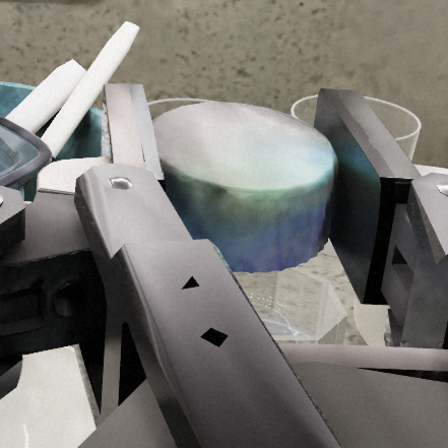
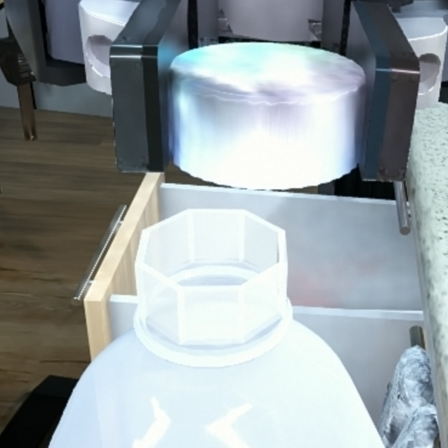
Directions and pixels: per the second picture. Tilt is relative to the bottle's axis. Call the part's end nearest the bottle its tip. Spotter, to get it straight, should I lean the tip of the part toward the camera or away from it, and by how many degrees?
Away from the camera, 4°

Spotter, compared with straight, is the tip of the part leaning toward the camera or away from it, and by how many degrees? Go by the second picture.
Toward the camera, 4°

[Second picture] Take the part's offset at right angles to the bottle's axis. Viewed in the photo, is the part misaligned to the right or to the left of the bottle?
Right

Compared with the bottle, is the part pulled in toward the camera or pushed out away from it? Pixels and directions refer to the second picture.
Pushed out

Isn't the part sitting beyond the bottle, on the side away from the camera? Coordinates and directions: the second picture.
Yes

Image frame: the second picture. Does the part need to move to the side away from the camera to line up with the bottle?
No
